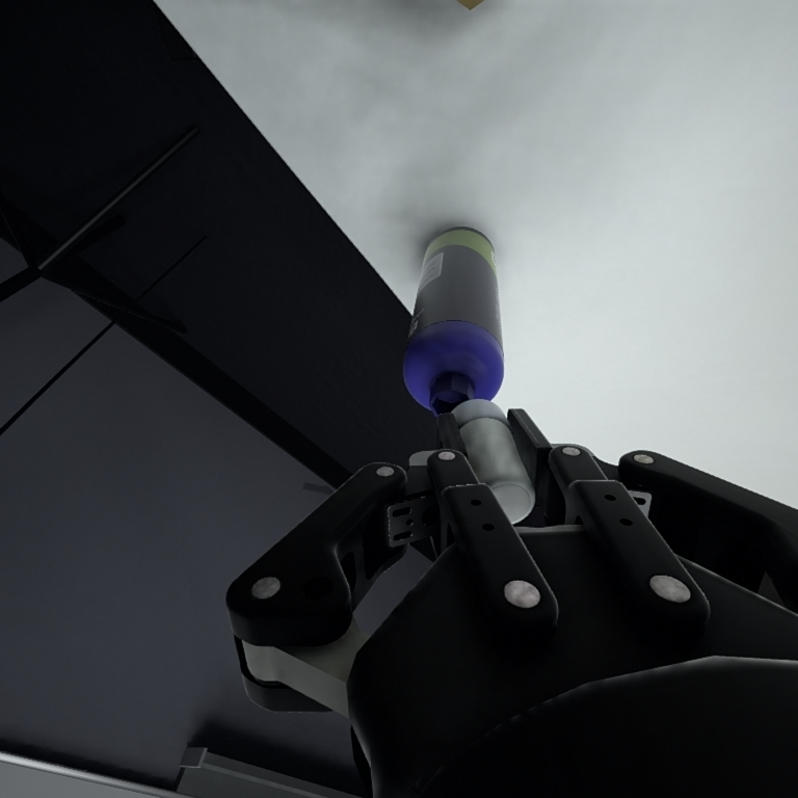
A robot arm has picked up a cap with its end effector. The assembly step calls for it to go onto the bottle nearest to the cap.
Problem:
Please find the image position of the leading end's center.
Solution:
[475, 425]

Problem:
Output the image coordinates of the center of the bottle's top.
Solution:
[450, 405]

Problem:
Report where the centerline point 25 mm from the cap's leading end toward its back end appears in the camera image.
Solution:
[488, 458]

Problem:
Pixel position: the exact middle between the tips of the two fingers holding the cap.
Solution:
[479, 432]

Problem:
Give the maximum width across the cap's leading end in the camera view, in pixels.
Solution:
61

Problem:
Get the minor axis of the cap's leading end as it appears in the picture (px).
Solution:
52

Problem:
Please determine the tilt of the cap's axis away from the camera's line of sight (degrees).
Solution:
30

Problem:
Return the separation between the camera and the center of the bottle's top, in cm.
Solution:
19.5 cm

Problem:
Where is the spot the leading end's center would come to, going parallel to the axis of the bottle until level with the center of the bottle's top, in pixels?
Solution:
[475, 400]

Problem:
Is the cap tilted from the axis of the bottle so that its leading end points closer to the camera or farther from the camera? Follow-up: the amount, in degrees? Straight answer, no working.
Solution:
18° farther

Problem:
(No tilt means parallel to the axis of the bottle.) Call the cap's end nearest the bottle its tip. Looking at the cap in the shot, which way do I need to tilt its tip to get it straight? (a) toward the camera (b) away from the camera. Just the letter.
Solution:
a

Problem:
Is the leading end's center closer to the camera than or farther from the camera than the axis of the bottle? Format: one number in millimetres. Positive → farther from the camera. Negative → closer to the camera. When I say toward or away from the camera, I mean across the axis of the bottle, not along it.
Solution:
-3

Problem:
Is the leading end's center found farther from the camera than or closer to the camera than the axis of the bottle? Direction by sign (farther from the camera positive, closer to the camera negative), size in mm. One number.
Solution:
-3

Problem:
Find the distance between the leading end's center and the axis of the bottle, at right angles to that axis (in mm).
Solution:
11
